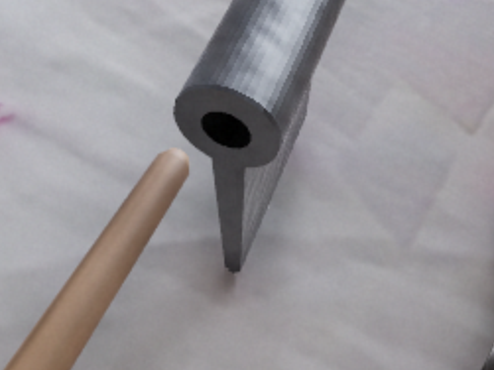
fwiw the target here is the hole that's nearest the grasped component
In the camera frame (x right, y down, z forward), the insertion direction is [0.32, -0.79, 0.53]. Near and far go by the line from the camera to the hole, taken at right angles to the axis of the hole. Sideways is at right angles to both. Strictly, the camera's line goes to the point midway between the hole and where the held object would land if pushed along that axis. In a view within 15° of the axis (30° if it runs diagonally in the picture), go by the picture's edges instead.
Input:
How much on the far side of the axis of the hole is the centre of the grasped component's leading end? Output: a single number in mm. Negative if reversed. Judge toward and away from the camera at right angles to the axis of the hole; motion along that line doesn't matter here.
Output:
-3.8

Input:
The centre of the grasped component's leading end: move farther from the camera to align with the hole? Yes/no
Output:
Yes

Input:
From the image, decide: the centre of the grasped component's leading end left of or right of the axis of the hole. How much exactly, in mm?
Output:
Left, 3.3 mm

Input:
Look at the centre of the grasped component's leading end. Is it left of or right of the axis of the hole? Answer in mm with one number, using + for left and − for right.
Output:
+3.3

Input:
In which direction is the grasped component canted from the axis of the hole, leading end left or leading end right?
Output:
Right

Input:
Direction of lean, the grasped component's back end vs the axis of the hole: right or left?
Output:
Left

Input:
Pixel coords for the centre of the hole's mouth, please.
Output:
(226, 130)

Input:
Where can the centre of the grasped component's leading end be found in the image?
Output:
(179, 155)

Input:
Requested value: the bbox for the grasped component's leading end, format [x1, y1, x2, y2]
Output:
[162, 142, 195, 168]

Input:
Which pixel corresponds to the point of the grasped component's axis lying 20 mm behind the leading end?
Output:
(75, 313)

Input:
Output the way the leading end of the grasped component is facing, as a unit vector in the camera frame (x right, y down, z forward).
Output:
[0.39, -0.76, 0.52]

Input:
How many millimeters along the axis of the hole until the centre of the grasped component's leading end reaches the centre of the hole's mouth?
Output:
8.5 mm

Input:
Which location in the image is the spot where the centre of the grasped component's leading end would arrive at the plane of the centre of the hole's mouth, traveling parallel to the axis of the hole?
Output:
(209, 99)
